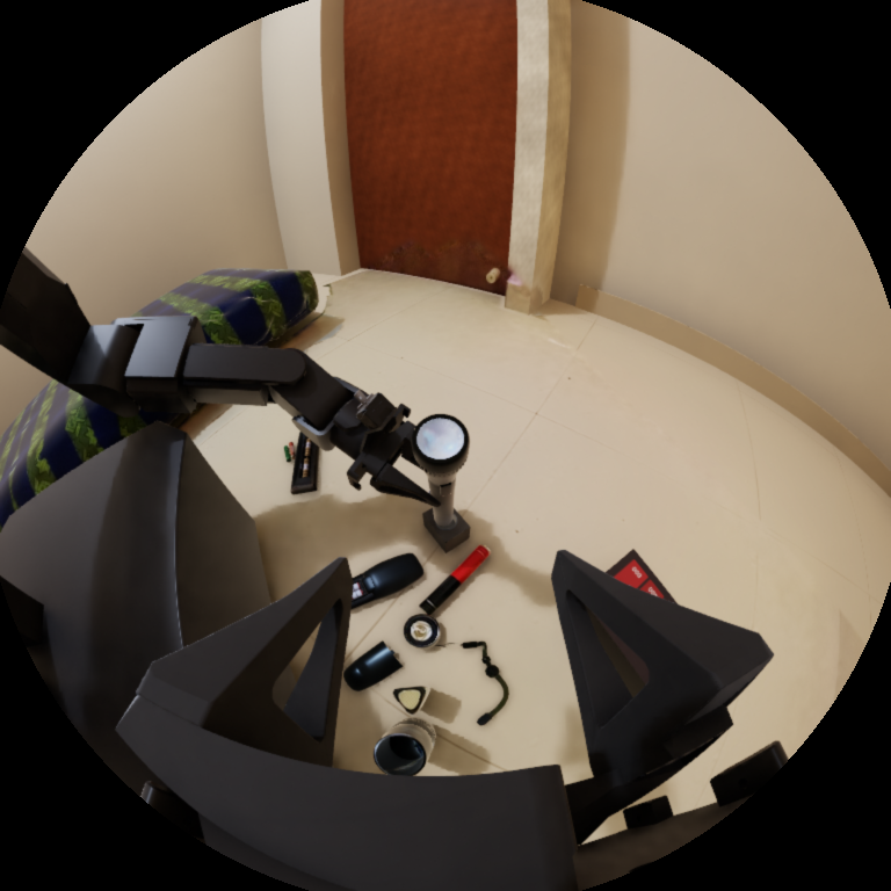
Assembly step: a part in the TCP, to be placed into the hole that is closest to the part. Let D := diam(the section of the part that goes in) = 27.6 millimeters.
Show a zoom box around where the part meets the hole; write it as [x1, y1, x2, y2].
[380, 460, 500, 580]
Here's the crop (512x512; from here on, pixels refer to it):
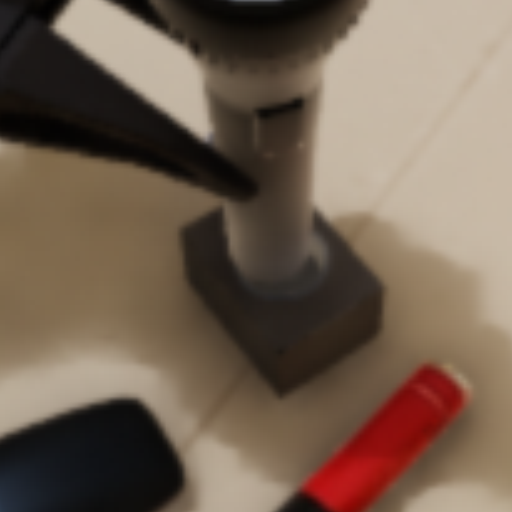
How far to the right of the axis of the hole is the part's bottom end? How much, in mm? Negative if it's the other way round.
-4.2
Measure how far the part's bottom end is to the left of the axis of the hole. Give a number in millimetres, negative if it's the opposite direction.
4.2
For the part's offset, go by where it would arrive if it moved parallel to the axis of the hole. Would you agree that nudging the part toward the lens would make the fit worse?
No
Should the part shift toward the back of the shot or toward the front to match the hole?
Toward the front
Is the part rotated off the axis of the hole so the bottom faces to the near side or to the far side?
far side
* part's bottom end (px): (269, 245)
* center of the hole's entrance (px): (281, 259)
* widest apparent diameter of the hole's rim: 85 px
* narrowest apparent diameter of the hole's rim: 72 px
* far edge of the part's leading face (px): (269, 207)
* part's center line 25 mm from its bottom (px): (268, 226)
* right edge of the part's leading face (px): (309, 244)
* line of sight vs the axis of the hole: 29 degrees
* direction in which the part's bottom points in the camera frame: [0.00, 0.46, 0.89]
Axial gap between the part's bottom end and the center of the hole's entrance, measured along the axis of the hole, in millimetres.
Hard to tell from this far: roughly 0 to 19 mm. A closer look would settle it.
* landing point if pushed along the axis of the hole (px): (269, 250)
